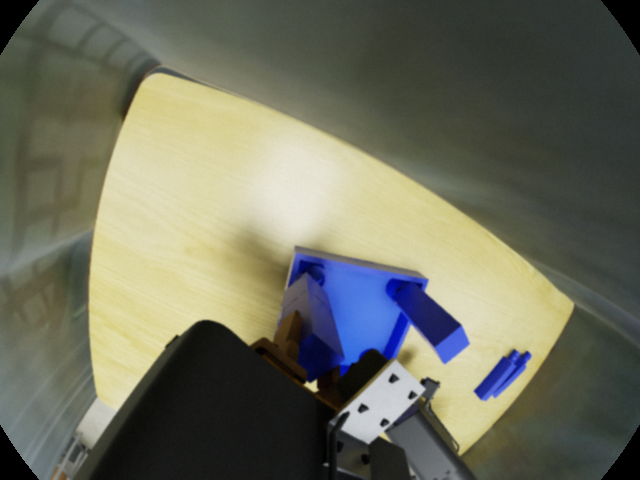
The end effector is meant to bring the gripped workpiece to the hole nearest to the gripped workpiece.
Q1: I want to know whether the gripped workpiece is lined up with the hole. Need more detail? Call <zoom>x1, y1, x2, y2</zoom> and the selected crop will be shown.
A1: <zoom>230, 240, 330, 340</zoom>
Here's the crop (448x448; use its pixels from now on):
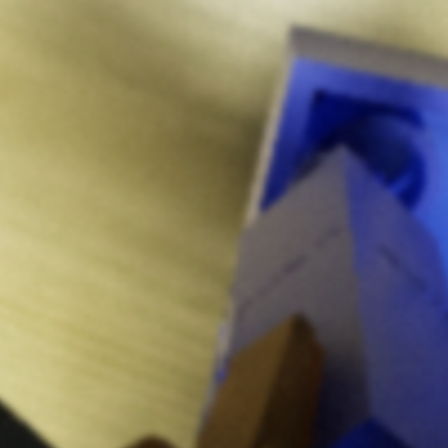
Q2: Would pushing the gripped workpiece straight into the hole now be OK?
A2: No. Shift the gripped workpiece 9.6 mm right. Then push it straight in.
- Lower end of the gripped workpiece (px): [334, 190]
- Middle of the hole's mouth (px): [374, 178]
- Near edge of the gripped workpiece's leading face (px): [325, 149]
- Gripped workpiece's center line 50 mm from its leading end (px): [342, 291]
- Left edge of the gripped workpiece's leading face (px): [291, 198]
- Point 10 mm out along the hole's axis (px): [378, 195]
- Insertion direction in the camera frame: [-0.12, -0.23, 0.96]
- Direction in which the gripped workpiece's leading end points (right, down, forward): [-0.09, -0.23, 0.97]
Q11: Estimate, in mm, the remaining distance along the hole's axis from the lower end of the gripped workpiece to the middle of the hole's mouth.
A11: Hard to tell at this size: roughly 0 to 22 mm. A closer look would help.
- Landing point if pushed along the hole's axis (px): [334, 188]
